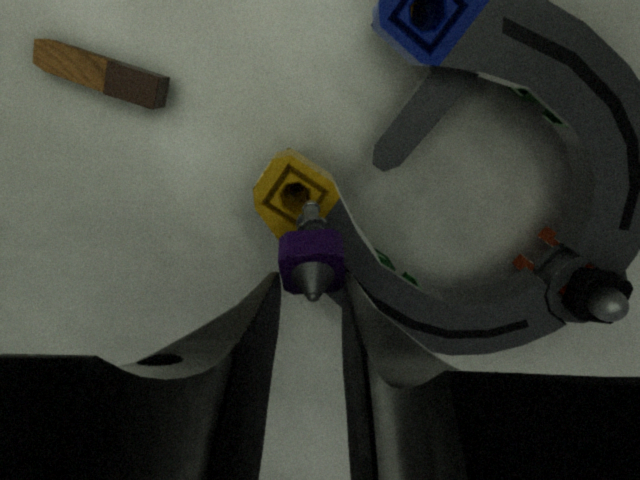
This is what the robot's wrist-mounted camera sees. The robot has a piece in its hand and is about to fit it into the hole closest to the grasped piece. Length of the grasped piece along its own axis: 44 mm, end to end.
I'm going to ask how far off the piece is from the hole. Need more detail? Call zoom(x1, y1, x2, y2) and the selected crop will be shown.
zoom(260, 160, 380, 280)
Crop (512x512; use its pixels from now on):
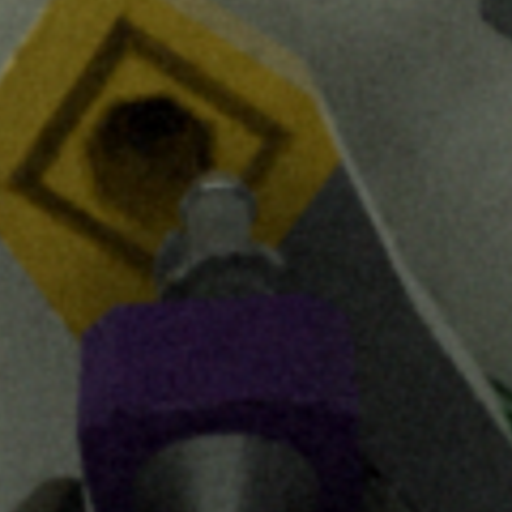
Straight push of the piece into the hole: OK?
No. Tilt the piece's tail end 3 degrees left and 26 degrees to the near side, pivoting on its leading end. Shift the piece 6.3 mm left. Then guide it straight in.
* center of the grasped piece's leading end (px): (217,190)
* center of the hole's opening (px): (151,161)
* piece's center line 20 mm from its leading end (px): (221,355)
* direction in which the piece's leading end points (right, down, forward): [-0.03, -0.74, 0.67]
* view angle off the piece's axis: 43 degrees
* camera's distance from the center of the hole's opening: 17.2 cm
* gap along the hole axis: 11.5 mm
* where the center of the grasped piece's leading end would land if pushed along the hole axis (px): (217,156)
